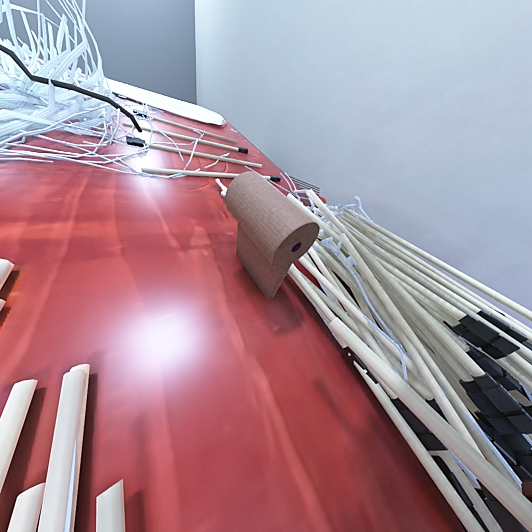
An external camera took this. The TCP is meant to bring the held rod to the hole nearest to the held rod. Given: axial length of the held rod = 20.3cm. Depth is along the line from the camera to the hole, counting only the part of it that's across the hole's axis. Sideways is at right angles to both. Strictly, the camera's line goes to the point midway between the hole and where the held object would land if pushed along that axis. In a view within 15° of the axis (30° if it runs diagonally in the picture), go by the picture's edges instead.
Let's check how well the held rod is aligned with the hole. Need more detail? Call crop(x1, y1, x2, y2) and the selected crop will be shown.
crop(230, 210, 430, 410)
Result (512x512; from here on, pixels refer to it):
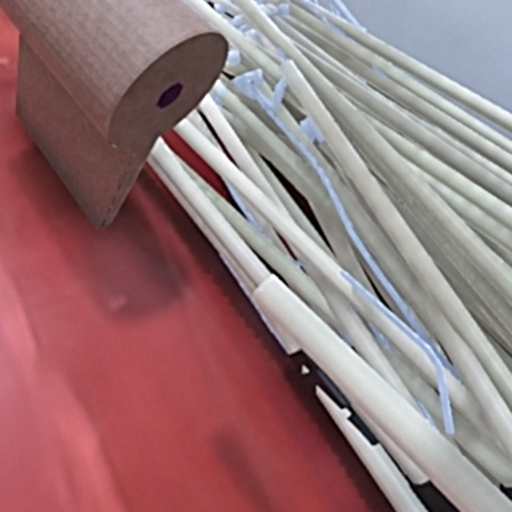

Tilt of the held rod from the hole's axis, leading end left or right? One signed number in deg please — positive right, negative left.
-5.5

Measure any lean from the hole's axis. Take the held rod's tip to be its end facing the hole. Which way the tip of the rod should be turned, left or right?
It should be turned to the right.

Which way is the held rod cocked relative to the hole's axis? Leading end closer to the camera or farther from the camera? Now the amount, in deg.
4.3° farther

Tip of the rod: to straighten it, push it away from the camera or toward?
Toward
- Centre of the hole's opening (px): (169, 95)
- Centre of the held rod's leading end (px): (262, 284)
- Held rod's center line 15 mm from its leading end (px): (348, 370)
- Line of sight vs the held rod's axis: 86.4°
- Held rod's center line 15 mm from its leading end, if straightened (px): (339, 375)
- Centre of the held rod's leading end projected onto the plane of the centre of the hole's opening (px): (130, 131)
